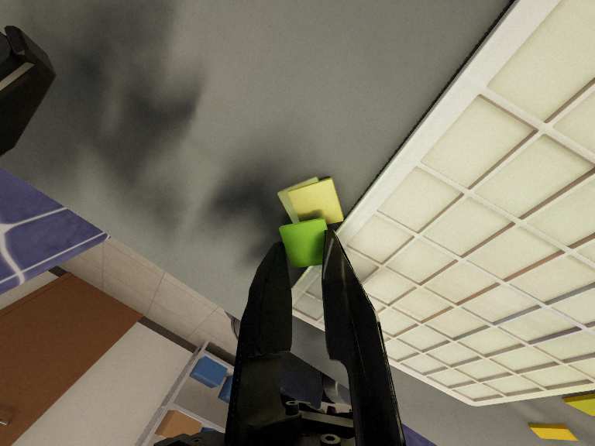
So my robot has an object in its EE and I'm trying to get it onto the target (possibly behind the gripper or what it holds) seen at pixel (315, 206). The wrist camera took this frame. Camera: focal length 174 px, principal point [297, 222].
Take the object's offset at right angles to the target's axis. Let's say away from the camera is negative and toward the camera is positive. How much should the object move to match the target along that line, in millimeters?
+17 mm
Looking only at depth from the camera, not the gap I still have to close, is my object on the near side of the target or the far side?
It's on the far side.
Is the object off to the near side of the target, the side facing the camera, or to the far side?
far
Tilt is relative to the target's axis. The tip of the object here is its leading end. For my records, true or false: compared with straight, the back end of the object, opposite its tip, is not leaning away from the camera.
True
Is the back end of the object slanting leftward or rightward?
It slants leftward.
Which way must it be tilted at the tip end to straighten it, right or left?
left
